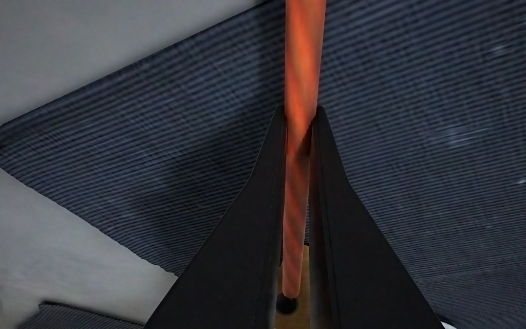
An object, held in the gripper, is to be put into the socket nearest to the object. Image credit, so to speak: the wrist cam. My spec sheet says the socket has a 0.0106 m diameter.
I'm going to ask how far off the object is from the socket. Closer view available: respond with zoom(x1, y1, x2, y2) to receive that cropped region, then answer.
zoom(230, 229, 330, 329)
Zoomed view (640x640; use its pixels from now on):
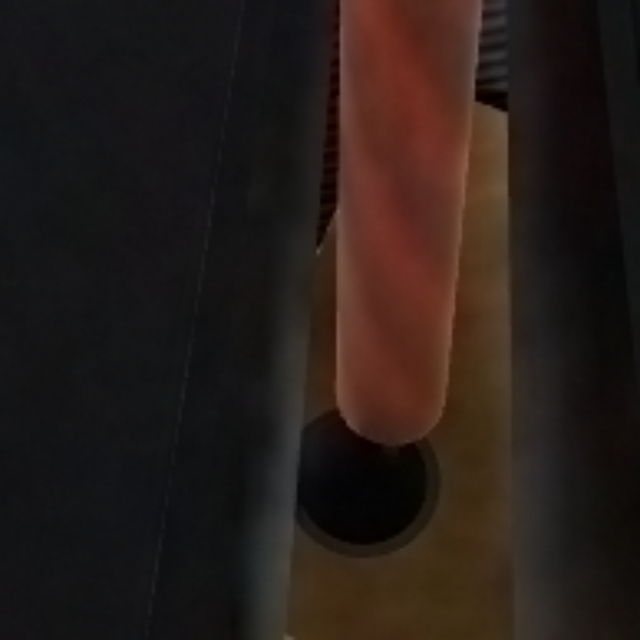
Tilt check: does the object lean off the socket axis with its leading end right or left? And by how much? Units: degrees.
left, 1°
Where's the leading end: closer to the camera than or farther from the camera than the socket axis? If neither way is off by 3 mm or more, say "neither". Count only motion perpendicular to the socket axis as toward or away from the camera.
neither
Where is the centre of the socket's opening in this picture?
[362, 479]
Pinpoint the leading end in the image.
[390, 393]
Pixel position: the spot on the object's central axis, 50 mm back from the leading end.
[406, 92]
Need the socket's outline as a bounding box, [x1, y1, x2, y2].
[297, 417, 427, 544]
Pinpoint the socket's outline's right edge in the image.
[427, 481]
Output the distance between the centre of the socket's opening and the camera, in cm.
24.9 cm
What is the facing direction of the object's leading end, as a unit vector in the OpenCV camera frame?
[0.03, 0.59, 0.80]
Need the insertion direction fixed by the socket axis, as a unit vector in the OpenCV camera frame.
[0.04, 0.59, 0.80]
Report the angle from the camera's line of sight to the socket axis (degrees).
19°
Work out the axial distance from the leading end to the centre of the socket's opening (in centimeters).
2.12 cm
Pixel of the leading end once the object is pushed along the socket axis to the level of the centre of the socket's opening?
[388, 490]
